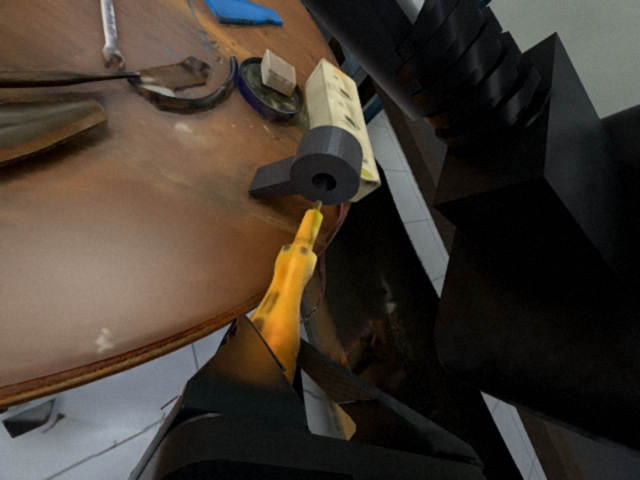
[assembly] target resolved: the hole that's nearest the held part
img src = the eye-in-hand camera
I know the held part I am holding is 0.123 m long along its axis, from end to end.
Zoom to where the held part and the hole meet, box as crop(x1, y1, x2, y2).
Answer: crop(220, 140, 340, 260)
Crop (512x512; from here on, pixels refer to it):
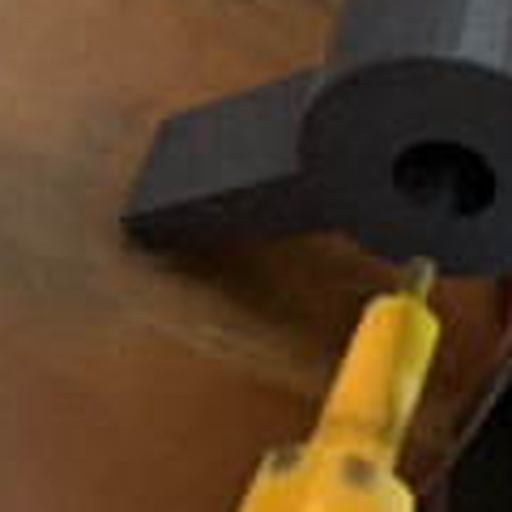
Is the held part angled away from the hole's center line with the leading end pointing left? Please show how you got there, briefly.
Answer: Leading end at (422, 266)
30 mm back along its center line: (364, 426)
If it were straight, that would be at (385, 431)
The difference has a component of 21.7 px left
At about 7.23 px/mm, that's 21.7 / 7.23 = 3.0 mm
Its rear end leans asin(3.0 / 30) = 6° that way, so its leading end points right
Answer: no
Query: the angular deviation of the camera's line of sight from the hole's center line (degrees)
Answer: 46
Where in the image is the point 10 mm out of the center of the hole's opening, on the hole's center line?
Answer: (433, 226)
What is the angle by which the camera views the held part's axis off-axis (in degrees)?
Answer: 51
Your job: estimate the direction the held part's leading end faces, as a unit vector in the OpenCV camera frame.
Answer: [0.27, -0.82, 0.51]
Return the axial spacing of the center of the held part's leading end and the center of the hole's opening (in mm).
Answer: 18.4
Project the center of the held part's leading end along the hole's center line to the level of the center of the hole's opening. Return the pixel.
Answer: (442, 180)
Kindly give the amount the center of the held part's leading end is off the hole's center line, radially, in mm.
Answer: 0.3
